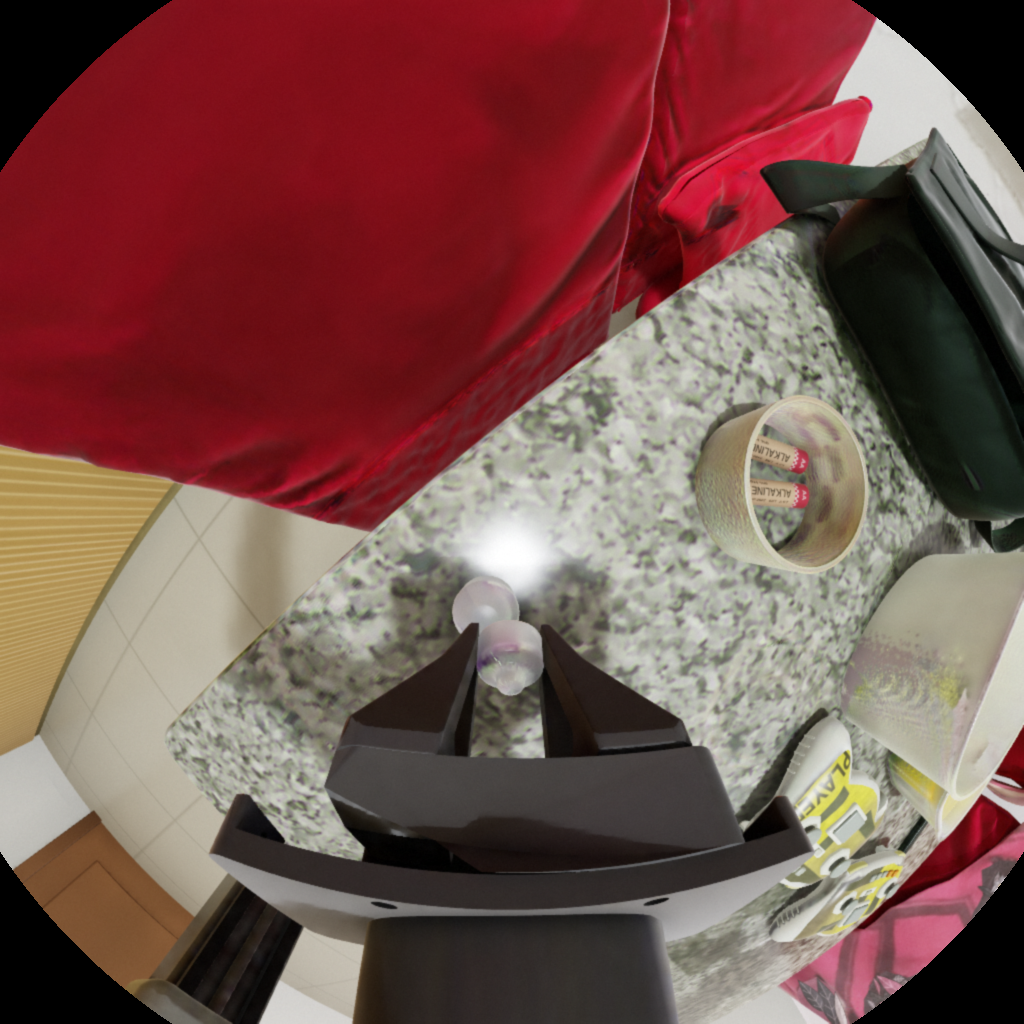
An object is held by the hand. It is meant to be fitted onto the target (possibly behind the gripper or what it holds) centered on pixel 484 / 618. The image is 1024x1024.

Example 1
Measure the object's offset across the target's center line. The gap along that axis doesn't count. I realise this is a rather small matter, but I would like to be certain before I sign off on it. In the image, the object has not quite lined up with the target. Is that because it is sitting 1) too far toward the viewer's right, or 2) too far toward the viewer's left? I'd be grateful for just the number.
1
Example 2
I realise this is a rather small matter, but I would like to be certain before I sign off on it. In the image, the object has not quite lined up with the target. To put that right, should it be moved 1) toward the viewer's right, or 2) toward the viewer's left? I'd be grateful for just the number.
2
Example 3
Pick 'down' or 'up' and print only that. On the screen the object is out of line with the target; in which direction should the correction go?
up
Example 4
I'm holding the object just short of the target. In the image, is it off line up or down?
down
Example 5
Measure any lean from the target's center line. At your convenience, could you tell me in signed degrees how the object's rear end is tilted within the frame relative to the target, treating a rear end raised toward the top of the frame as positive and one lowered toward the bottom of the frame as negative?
-28°
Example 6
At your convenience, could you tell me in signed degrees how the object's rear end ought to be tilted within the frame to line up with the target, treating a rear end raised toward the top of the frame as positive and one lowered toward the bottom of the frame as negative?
+28°
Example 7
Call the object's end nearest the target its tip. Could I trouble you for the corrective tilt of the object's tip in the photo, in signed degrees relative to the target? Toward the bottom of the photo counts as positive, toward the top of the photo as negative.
+28°
